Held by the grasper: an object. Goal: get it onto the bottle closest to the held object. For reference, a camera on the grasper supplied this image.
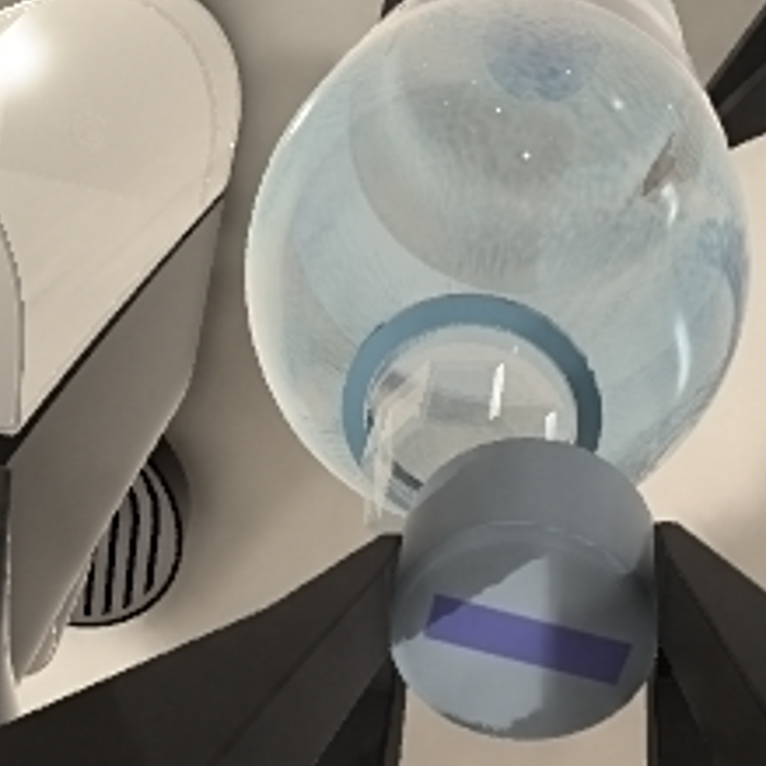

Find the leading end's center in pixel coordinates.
x=529, y=550
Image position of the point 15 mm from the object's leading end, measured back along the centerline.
x=523, y=630
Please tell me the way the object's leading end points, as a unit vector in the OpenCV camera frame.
[0.04, -0.58, 0.81]
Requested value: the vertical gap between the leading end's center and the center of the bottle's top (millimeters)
2.9 mm
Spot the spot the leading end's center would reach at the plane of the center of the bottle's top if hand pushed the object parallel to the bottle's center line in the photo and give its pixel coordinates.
x=530, y=536
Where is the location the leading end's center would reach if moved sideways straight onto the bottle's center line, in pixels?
x=453, y=511
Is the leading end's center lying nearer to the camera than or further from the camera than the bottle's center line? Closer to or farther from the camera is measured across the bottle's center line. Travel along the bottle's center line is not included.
further
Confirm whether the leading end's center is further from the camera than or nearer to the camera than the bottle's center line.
further
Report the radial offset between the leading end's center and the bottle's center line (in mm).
9.7 mm
